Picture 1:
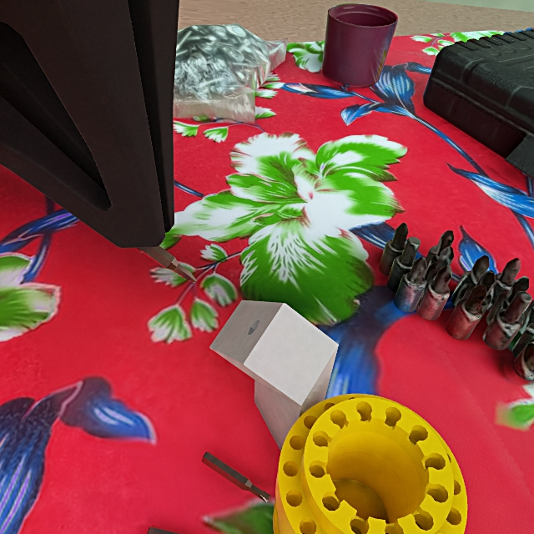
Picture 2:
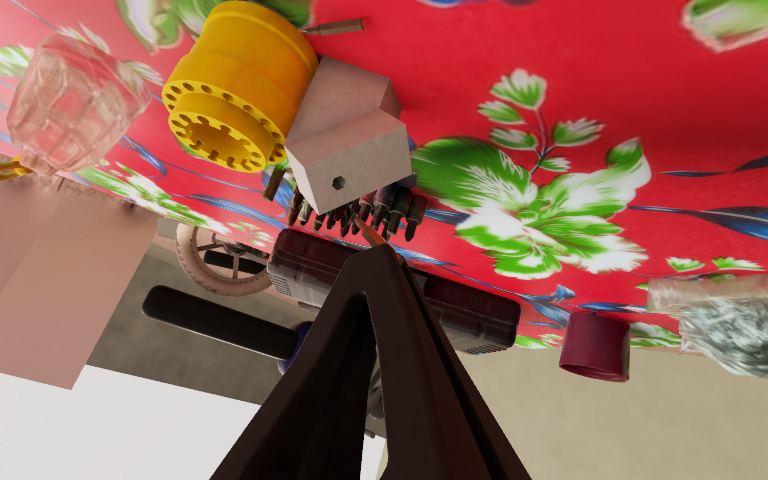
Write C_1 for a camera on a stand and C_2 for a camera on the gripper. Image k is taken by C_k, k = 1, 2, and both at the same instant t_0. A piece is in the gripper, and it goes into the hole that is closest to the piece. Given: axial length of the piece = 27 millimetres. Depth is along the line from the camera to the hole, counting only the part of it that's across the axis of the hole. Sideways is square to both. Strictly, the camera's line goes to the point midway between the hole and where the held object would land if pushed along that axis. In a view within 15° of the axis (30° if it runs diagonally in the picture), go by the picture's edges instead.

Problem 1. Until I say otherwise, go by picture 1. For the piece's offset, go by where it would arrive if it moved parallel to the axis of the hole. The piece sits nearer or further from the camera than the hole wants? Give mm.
Nearer, 4.5 mm.
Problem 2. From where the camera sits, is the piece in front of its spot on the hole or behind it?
in front
